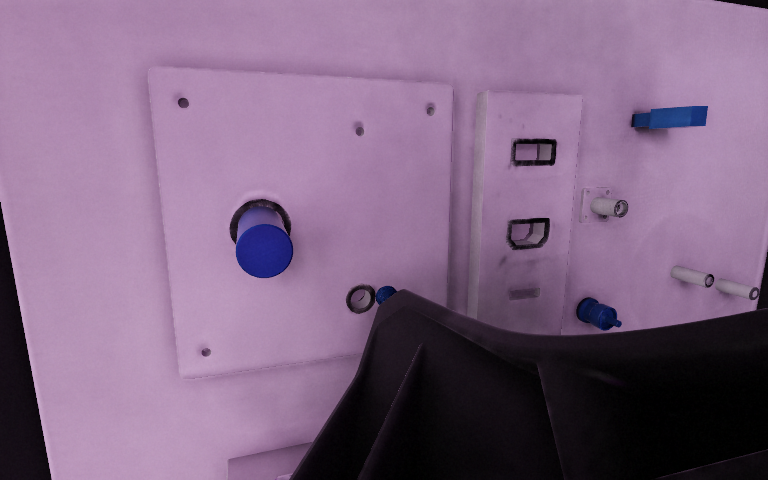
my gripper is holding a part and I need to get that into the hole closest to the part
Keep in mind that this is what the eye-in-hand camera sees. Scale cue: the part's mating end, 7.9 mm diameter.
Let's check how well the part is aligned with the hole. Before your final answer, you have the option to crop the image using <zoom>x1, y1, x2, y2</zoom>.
<zoom>330, 230, 450, 350</zoom>
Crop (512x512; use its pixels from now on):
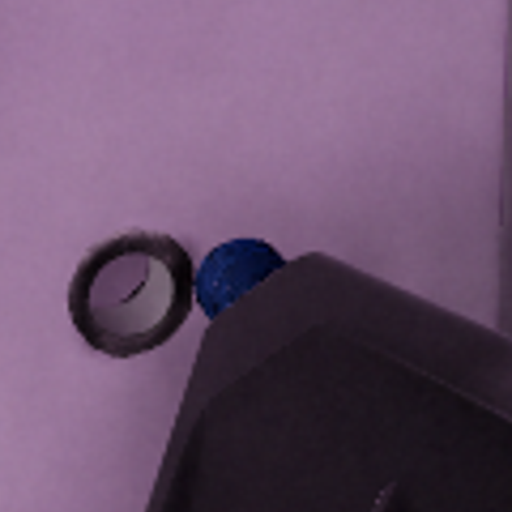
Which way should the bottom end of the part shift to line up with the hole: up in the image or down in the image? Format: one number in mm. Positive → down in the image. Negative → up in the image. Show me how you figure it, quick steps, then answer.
Leading end at (238, 279), hole at (132, 296)
Gap along the axis ≈ 23.1 mm
Pushed straight in, it lands at (163, 203)
Its miss has a component of 89.3 px up in the image
Scale that way ≈ 9.89 px/mm
Offset = 89.3 / 9.89 = 9.0 mm
Answer: 9.0
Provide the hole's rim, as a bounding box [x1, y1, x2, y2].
[89, 253, 174, 338]
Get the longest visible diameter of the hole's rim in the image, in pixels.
90 px
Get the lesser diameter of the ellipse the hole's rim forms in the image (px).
81 px
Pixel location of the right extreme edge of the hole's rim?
(175, 291)
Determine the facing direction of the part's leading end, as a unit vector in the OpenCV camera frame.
[-0.29, -0.23, 0.93]
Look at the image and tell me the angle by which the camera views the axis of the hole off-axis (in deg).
24°
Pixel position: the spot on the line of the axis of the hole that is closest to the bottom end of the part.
(202, 384)
